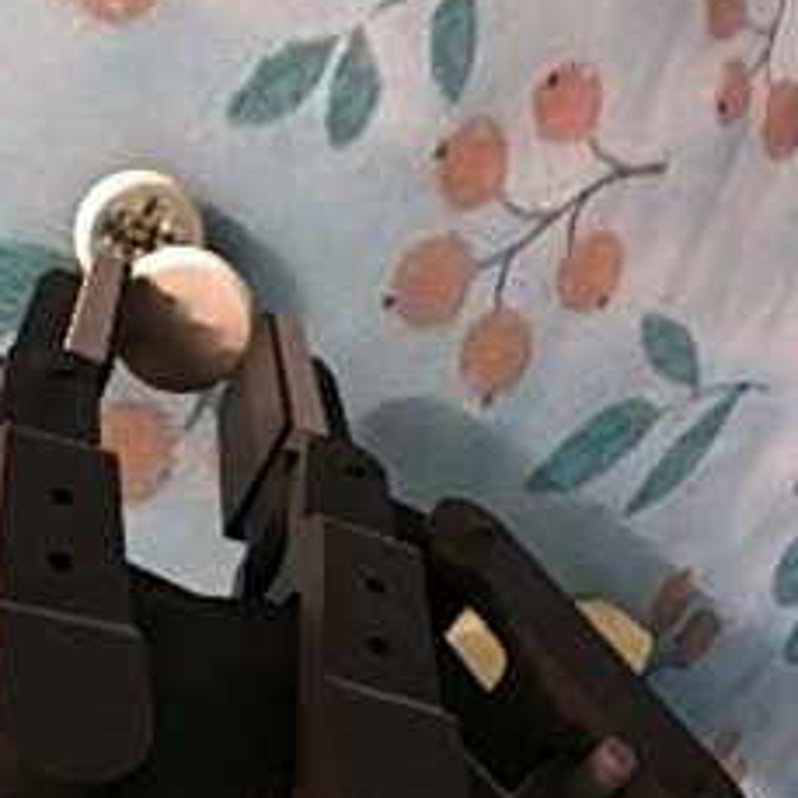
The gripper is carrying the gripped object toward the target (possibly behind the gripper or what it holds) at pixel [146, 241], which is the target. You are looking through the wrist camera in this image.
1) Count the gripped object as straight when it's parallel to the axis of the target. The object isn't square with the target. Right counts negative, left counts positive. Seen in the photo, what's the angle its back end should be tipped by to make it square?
-11°

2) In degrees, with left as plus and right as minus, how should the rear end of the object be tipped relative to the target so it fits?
-11°

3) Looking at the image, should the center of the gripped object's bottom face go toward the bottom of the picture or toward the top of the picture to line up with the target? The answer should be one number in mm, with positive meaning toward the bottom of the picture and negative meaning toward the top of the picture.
-10.2
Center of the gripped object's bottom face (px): [179, 312]
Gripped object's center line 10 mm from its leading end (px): [183, 329]
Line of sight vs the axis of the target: 17°
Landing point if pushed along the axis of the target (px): [161, 292]
